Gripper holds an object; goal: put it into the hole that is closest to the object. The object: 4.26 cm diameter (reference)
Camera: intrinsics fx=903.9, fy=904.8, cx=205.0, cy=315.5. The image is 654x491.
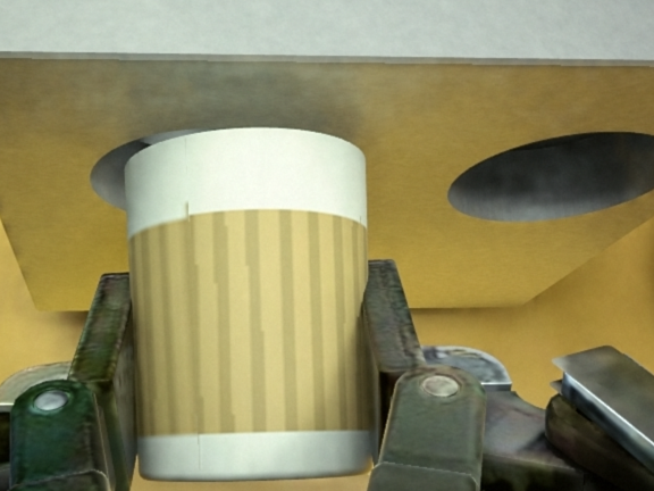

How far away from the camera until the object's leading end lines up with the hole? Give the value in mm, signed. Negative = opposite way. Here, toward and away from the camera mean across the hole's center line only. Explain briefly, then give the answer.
Leading end at (244, 169), hole at (203, 180)
Gap along the axis ≈ 4.3 mm
Pushed straight in, it lands at (243, 147)
Its miss has a component of 31.6 px toward the camera
Scale that way ≈ 2.26 px/mm
Offset = 31.6 / 2.26 = 14.0 mm
=> 14.0
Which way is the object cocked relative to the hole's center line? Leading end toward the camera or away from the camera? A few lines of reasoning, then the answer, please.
If it were straight, the object would be seen about 66° from end-on
It's seen about 73° from end-on
Its tail end leans 73 - 66 = 7° away from the camera, so its leading end points toward the camera
=> Toward
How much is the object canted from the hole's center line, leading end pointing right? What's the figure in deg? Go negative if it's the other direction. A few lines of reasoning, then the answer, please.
Leading end at (244, 169)
50 mm back along its center line: (254, 452)
If it were straight, that would be at (256, 450)
The difference has a component of 1.4 px left
At about 5.98 px/mm, that's 1.4 / 5.98 = 0.2 mm
Its tail end leans asin(0.2 / 50) = 0° that way
=> 0
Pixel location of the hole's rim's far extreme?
(207, 221)
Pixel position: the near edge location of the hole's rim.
(199, 128)
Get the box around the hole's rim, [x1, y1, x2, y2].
[89, 128, 317, 222]
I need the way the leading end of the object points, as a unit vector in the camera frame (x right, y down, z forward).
[-0.03, -0.99, 0.14]
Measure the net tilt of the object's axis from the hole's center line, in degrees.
7
